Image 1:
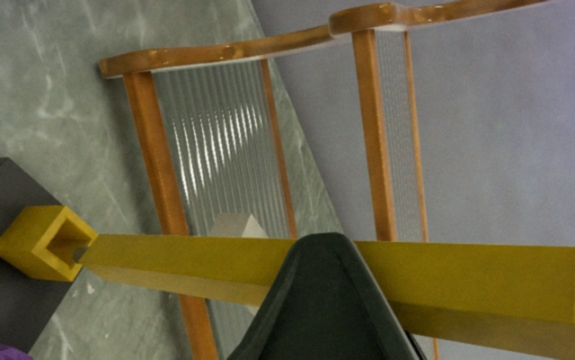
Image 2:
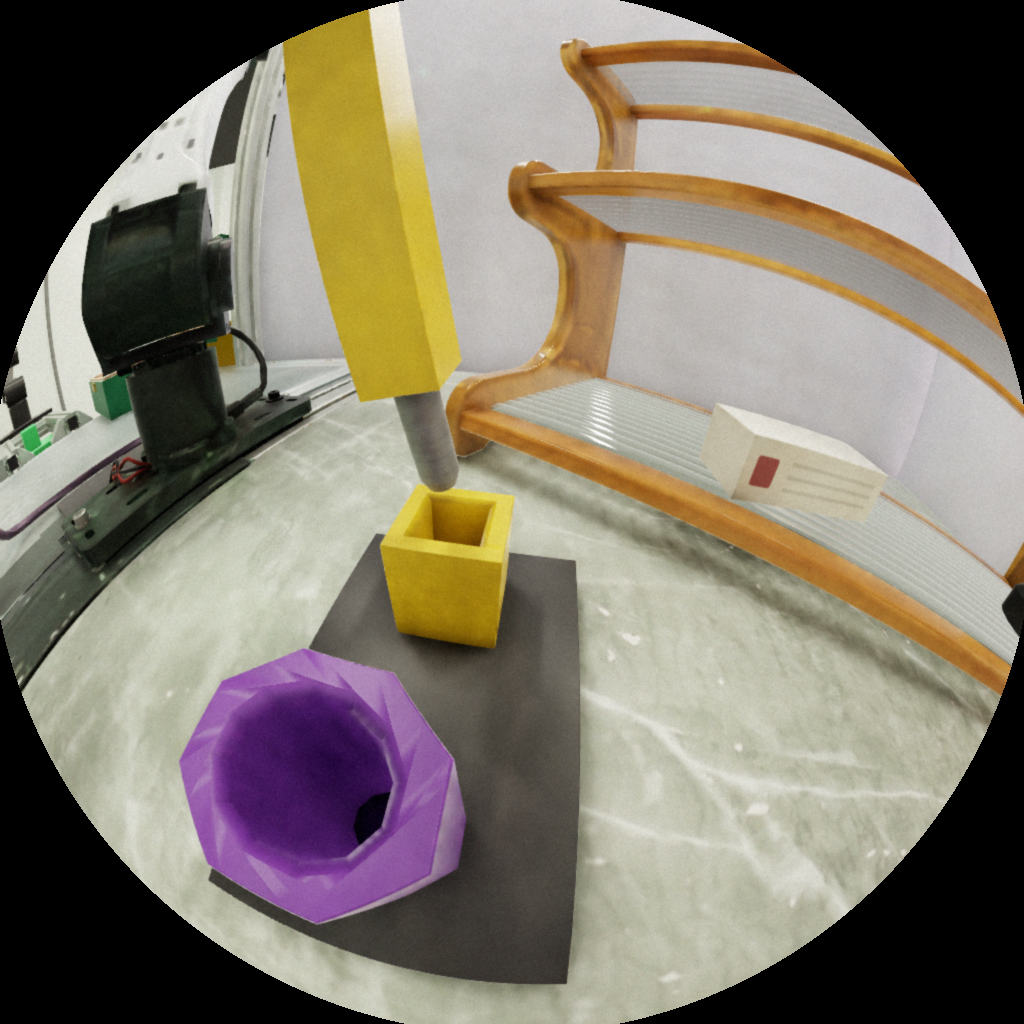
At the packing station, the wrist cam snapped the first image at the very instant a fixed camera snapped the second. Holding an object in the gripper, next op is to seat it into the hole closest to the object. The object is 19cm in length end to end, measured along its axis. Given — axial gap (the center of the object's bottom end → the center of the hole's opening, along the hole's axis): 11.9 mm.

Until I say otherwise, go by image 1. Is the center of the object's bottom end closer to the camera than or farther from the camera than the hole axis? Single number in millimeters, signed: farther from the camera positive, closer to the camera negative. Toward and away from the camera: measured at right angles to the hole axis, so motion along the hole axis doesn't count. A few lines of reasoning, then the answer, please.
Image 1: leading end at (78, 254), hole at (69, 243)
Image 2: leading end at (443, 484), hole at (453, 517)
Let g be the gap along the axis, d the offset away from image 1's camera, and s the offset downward in image 1
s ≈ 4.7 mm
In image 1 it looks 4.2 mm out along the axis: 0.6 g + 0.8 d - 0.01 s = 4.2
In image 2 it looks -2.0 mm across the axis (right is positive): 0.96 d + 0.29 s = -2.0
Solving: g = 11.7 mm, d = -3.5 mm
=> -3.5
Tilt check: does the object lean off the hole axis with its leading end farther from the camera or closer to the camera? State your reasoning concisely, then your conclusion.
Leading end at (78, 254)
50 mm back along its center line: (137, 260)
If it were straight, that would be at (163, 258)
The difference has a component of 22.8 px closer to the camera
At about 1.88 px/mm, that's 22.8 / 1.88 = 12.1 mm
Its rear end leans asin(12.1 / 50) = 14° that way, so its leading end points farther from the camera
=> farther
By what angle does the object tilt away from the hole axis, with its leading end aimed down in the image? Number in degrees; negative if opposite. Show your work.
Leading end at (78, 254)
50 mm back along its center line: (137, 260)
If it were straight, that would be at (163, 258)
The difference has a component of 2.2 px down in the image
At about 2.66 px/mm, that's 2.2 / 2.66 = 0.8 mm
Its rear end leans asin(0.8 / 50) = 1° that way, so its leading end points up in the image
=> -1
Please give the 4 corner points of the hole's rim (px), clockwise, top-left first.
(66, 218), (90, 239), (71, 268), (44, 249)
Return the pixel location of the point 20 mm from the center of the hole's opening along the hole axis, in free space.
(98, 244)
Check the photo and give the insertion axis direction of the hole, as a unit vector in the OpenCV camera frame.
[-0.90, 0.04, 0.44]
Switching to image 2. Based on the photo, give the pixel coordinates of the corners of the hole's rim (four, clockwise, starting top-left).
(428, 494), (494, 502), (483, 545), (406, 534)
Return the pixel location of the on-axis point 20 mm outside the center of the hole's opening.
(453, 435)
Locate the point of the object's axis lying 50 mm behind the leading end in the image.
(374, 218)
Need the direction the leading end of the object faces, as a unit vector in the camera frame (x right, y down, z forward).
[0.13, 0.75, 0.65]
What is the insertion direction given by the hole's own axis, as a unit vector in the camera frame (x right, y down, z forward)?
[-0.08, 0.82, 0.56]
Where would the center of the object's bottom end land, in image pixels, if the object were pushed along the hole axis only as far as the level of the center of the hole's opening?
(444, 532)
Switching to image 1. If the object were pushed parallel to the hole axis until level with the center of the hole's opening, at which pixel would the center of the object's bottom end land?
(60, 253)
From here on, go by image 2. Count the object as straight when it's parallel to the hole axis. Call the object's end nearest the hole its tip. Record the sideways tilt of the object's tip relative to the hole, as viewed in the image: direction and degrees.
Right, 13°
